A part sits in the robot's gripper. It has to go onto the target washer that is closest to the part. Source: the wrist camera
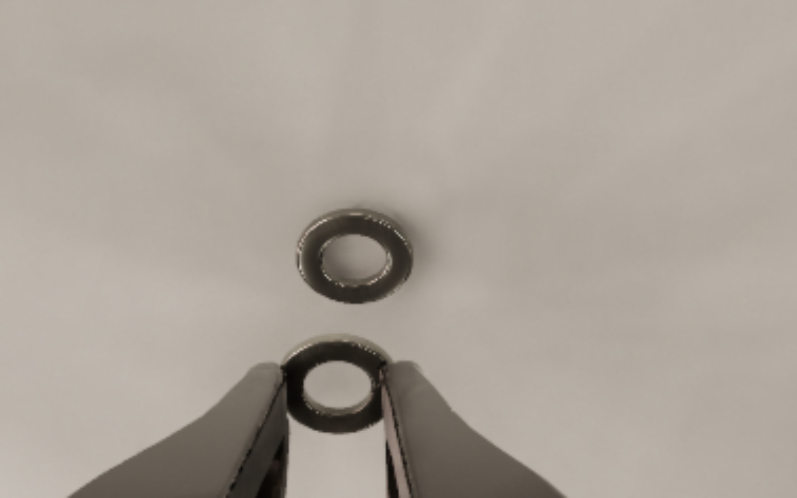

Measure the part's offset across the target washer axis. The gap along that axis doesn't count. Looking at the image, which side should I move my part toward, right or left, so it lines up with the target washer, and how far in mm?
Right, 1.9 mm

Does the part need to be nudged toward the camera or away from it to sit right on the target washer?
Toward it

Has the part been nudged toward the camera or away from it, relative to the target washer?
Away from it

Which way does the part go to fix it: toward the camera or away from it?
Toward the camera, 8.5 mm.

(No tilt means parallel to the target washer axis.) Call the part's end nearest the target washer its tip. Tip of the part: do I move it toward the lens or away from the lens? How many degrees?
Toward the lens, 6°
